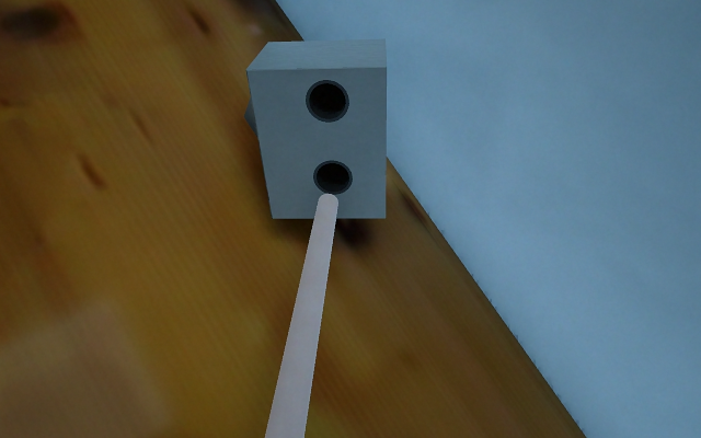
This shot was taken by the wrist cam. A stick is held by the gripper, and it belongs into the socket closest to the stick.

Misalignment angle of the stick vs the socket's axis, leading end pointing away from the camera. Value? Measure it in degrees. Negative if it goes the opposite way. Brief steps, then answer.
Leading end at (328, 201)
50 mm back along its center line: (310, 295)
If it were straight, that would be at (310, 304)
The difference has a component of 8.3 px toward the camera
At about 2.66 px/mm, that's 8.3 / 2.66 = 3.1 mm
Its back end leans asin(3.1 / 50) = 4° that way, so its leading end points away from the camera
Final answer: 4
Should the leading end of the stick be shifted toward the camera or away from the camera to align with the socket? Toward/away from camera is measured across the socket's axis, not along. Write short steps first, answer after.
Leading end at (328, 201), socket at (332, 177)
Gap along the axis ≈ 20.7 mm
Pushed straight in, it lands at (333, 173)
Its miss has a component of 4.7 px toward the camera
Scale that way ≈ 2.18 px/mm
Offset = 4.7 / 2.18 = 2.2 mm
Final answer: Away
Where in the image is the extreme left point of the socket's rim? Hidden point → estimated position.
(316, 175)
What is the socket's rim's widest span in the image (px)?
33
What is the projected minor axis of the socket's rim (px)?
28
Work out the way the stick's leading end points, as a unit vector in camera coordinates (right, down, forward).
[0.05, -0.53, 0.85]
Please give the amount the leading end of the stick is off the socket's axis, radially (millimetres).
2.1
